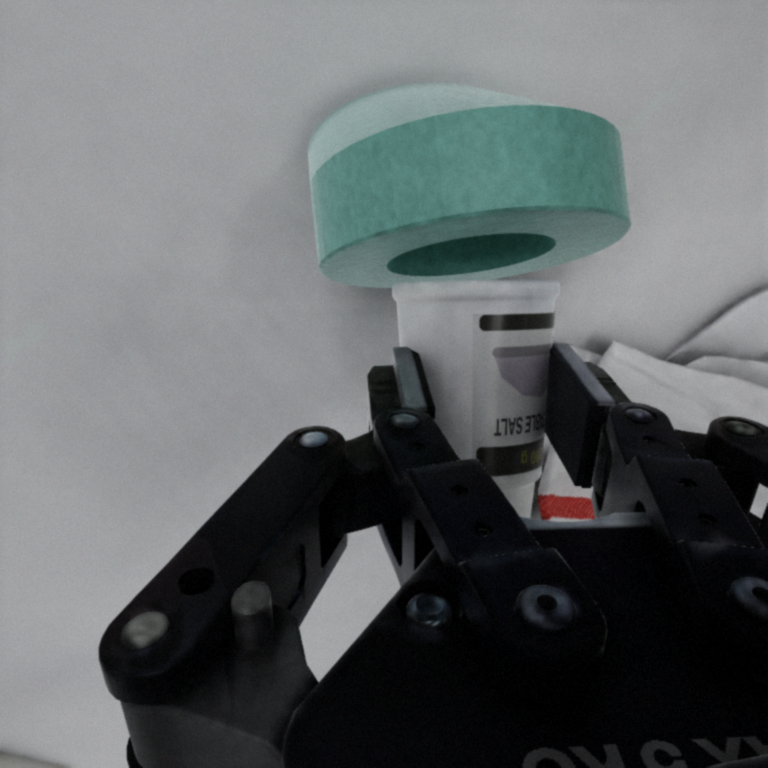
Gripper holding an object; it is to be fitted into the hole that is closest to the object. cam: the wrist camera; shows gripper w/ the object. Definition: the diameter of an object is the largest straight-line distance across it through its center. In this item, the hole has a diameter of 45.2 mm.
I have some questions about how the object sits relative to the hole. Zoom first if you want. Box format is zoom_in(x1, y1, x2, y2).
zoom_in(330, 200, 660, 530)
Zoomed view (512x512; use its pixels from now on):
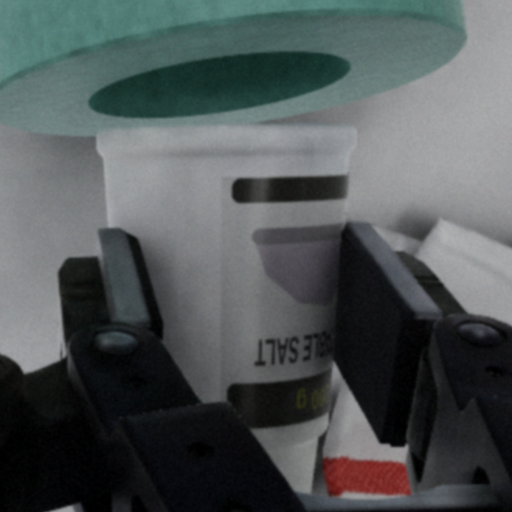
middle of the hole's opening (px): [216, 88]
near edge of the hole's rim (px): [213, 57]
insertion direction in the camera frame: [-0.11, -0.99, 0.02]
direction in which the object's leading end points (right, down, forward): [-0.01, -0.99, -0.15]
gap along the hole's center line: 6.4 mm
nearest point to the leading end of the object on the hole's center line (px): [220, 125]
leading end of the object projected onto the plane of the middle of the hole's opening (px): [220, 88]
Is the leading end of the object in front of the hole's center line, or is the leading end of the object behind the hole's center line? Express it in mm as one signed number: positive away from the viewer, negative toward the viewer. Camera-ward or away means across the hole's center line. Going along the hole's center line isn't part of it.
0.2
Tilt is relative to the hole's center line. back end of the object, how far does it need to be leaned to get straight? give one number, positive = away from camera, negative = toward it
-9°
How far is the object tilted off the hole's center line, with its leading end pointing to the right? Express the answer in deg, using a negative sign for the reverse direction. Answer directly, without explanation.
7
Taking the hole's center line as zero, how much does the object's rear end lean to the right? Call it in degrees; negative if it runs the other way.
-7
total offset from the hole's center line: 0.6 mm
